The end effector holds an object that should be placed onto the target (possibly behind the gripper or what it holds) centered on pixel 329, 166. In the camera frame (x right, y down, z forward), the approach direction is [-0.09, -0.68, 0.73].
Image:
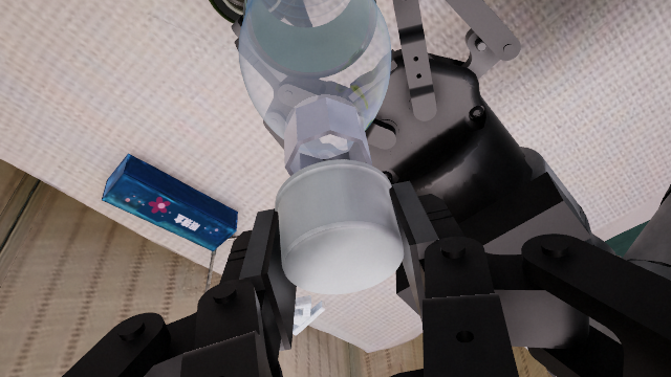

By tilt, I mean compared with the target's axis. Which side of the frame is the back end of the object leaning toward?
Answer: Right
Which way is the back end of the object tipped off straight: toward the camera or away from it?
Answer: The back end is tipped away from the camera.
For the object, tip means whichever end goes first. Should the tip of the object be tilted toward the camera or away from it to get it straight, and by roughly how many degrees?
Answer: Away from the camera, 4.6°
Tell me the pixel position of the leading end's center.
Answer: [334, 201]
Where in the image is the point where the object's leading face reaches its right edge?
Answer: [392, 193]
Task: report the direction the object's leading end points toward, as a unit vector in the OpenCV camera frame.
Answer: [-0.12, -0.73, 0.67]
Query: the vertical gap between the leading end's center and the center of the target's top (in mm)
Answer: 15.2 mm
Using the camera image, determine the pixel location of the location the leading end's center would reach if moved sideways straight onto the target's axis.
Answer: [333, 200]
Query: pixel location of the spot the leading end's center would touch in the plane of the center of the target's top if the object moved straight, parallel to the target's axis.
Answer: [330, 167]
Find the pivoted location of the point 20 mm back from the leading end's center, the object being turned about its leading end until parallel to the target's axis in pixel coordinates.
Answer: [340, 255]
